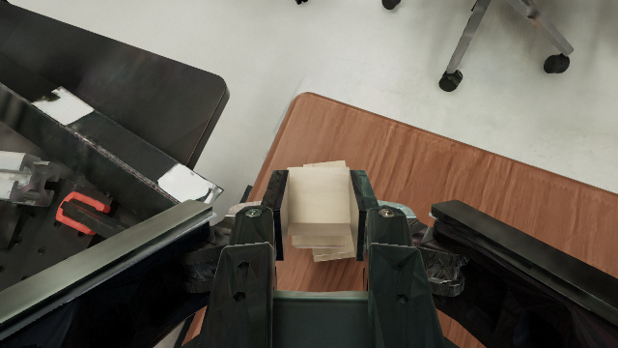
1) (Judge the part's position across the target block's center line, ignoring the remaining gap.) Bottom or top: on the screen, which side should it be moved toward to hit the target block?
bottom
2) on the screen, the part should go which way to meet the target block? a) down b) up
a
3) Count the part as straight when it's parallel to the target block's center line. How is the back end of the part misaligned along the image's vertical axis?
Tilted up
